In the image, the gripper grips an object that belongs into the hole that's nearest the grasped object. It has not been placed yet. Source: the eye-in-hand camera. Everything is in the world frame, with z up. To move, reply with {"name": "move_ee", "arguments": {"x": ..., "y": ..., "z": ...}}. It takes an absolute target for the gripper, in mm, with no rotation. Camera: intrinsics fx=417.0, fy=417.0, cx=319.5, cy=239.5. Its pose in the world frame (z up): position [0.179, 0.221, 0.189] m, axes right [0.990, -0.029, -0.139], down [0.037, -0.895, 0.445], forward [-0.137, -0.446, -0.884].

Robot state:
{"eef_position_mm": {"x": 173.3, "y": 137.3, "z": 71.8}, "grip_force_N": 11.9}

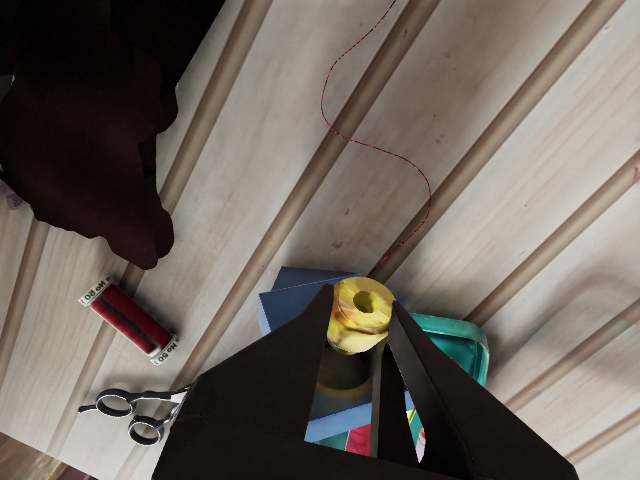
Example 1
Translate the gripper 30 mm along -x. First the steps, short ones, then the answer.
Now at {"x": 173.3, "y": 137.3, "z": 71.8}
Move by {"x": -30.0, "y": 0.0, "z": 0.0}
x: 173.3 - 30.0 = 143.3
y: 137.3 + 0.0 = 137.3
z: 71.8 + 0.0 = 71.8
Final answer: {"name": "move_ee", "arguments": {"x": 143.3, "y": 137.3, "z": 71.8}}

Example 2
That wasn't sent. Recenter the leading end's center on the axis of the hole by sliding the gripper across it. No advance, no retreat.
{"name": "move_ee", "arguments": {"x": 172.4, "y": 137.0, "z": 73.8}}
